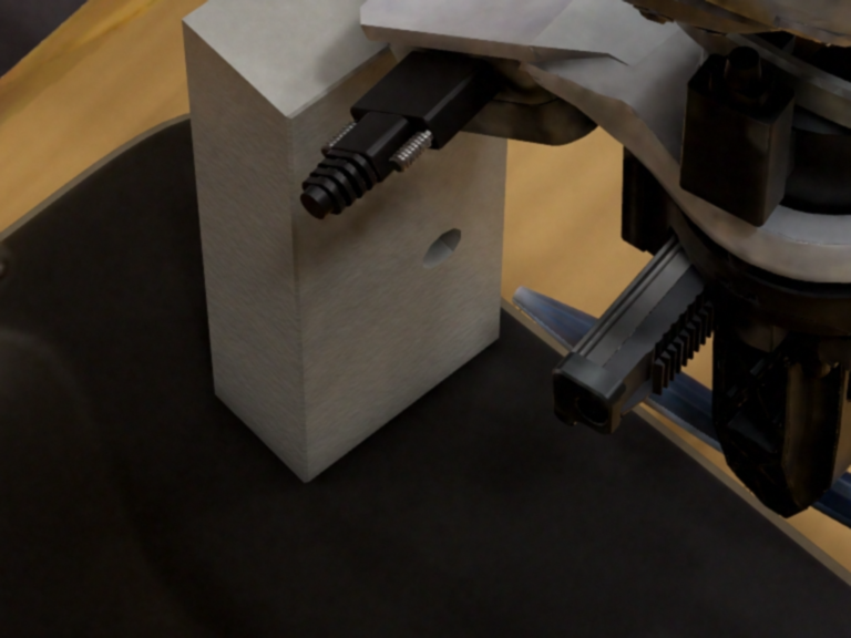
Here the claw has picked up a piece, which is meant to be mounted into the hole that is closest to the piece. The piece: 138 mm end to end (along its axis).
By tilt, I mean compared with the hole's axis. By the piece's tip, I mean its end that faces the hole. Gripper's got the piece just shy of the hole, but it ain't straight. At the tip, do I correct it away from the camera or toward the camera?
Away

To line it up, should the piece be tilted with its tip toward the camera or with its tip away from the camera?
Tilt it 3° with its tip away from the camera.

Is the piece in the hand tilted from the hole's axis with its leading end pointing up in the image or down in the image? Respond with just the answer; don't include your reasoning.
Down

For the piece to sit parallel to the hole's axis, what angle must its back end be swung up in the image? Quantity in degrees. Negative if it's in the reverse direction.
-11

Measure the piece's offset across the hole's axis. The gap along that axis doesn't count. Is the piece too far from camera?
No
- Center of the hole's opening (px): x=442, y=248
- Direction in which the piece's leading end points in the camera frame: [-0.80, -0.49, 0.35]
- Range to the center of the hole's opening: 71.4 cm
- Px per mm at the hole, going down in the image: 4.8
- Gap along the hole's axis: 21 mm
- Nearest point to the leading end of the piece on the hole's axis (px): x=511, y=313
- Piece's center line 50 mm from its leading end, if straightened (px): x=687, y=451
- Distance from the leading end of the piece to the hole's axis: 6 mm
